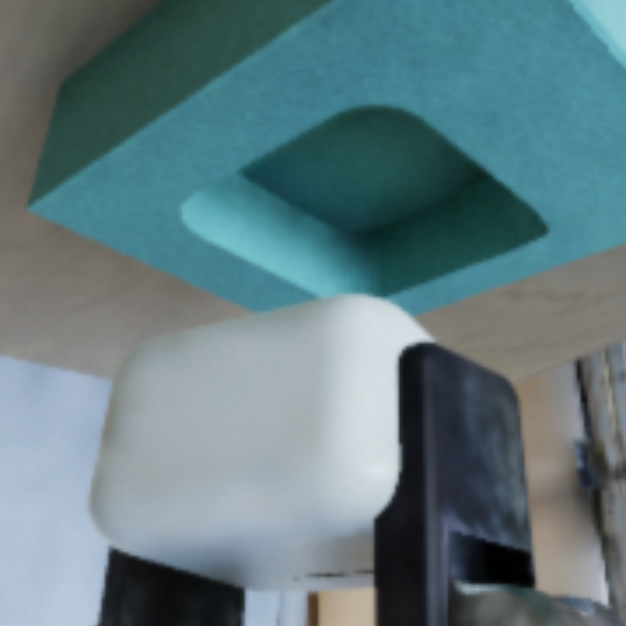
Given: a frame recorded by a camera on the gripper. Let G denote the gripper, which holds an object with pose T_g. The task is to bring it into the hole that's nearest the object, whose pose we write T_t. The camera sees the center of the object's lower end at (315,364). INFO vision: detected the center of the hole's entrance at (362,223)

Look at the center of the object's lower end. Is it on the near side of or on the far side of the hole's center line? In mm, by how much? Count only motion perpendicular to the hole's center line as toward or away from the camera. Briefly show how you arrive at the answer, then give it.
Leading end at (315,364), hole at (362,223)
Gap along the axis ≈ 26.7 mm
Pushed straight in, it lands at (321,215)
Its miss has a component of 7.3 px to the near side
Scale that way ≈ 3.12 px/mm
Offset = 7.3 / 3.12 = 2.3 mm
Final answer: near side, 2.3 mm

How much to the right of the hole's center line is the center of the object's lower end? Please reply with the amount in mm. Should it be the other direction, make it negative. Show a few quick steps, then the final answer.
Leading end at (315,364), hole at (362,223)
Gap along the axis ≈ 26.7 mm
Pushed straight in, it lands at (321,215)
Its miss has a component of 40.7 px left
Scale that way ≈ 5.86 px/mm
Offset = 40.7 / 5.86 = 6.9 mm
Final answer: -6.9

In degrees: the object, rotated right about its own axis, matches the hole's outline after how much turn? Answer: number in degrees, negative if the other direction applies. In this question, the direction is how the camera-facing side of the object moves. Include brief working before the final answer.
Across its leading end, its midline runs from (207,385) to (440,339)
Matched to the hole, that would run from (227,394) to (423,327)
So it's rolled about 13° right
Final answer: -13

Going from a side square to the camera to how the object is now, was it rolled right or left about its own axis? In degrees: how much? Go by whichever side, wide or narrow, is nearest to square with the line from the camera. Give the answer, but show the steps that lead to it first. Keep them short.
Across its leading end, its midline runs from (207,385) to (440,339)
Square to the camera, that would run from (180,356) to (449,371)
So it's rolled about 32° left
Final answer: left, 32°

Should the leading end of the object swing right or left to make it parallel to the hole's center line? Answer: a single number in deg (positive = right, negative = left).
-1
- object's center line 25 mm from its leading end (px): (305,537)
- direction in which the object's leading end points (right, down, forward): [0.03, -0.83, 0.56]
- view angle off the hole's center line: 58°
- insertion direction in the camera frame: [0.02, -0.85, 0.53]
